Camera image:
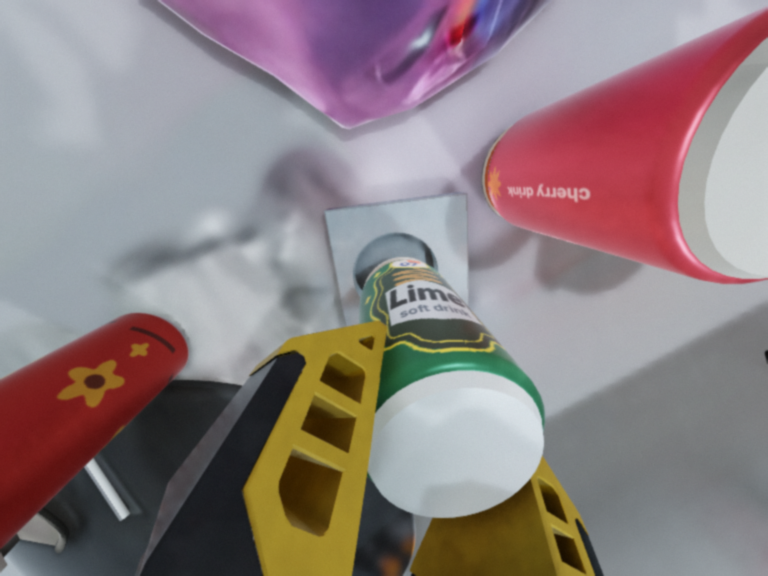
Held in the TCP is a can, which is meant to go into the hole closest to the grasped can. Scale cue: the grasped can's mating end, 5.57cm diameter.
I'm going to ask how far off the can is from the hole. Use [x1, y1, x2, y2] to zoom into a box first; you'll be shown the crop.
[190, 160, 600, 570]
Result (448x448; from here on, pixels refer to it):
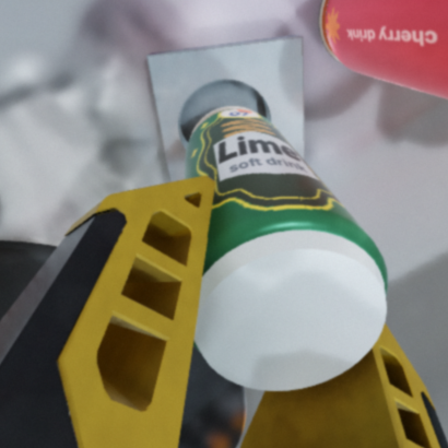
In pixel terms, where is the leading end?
(231, 147)
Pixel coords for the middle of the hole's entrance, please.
(224, 126)
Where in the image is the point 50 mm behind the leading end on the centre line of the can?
(244, 186)
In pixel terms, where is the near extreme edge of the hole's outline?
(212, 81)
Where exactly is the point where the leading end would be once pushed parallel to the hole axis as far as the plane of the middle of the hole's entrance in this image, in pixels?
(231, 146)
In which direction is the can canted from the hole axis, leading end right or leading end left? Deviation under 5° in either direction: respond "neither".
neither
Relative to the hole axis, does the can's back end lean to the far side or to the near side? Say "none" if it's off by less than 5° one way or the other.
none
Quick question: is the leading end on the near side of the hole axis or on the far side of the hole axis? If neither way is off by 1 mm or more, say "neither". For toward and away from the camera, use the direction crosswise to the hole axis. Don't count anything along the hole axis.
Far side
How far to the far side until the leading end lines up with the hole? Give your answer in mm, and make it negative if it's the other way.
-13.9
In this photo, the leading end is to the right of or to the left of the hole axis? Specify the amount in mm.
Right, 0.6 mm
